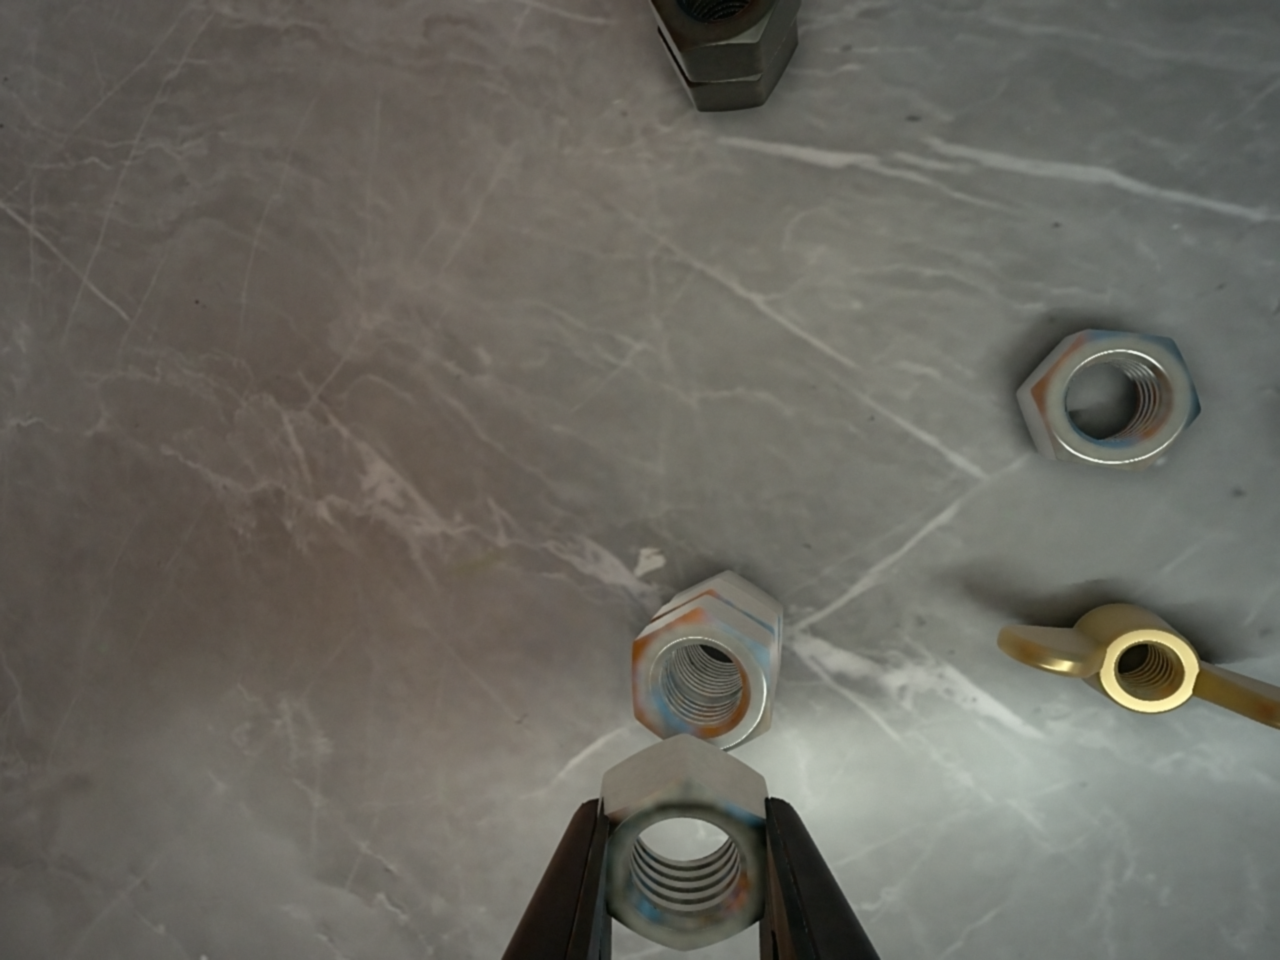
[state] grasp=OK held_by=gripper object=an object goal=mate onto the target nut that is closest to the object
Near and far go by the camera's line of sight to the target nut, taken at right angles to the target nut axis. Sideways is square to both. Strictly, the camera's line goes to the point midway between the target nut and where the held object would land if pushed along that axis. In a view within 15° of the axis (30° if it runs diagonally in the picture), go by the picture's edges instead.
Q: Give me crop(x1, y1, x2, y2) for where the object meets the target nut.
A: crop(450, 450, 960, 960)
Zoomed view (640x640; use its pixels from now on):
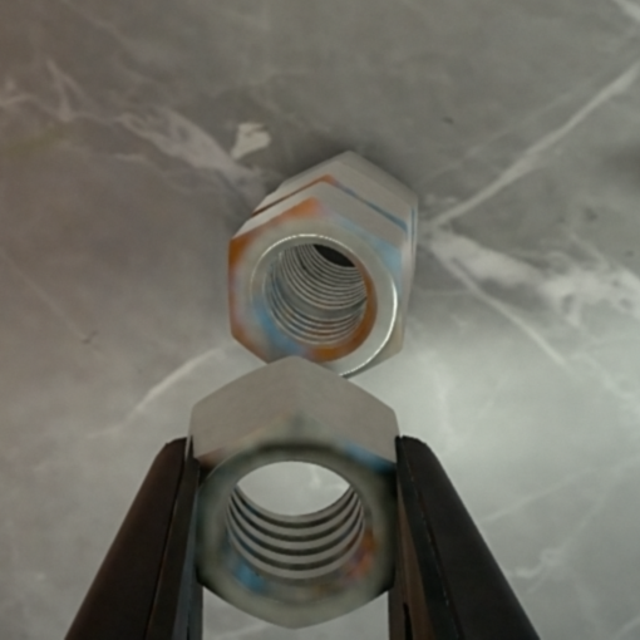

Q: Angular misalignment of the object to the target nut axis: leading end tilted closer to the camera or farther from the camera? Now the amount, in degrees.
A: 2° closer

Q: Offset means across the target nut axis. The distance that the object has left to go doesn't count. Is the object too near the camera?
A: No

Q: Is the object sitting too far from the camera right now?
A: Yes
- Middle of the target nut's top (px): (310, 299)
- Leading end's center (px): (292, 452)
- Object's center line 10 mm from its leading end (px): (294, 515)
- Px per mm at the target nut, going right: 7.7
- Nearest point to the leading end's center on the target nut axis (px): (287, 348)
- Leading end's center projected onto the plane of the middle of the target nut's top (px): (314, 390)
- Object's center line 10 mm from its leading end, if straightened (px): (273, 503)
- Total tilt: 14°
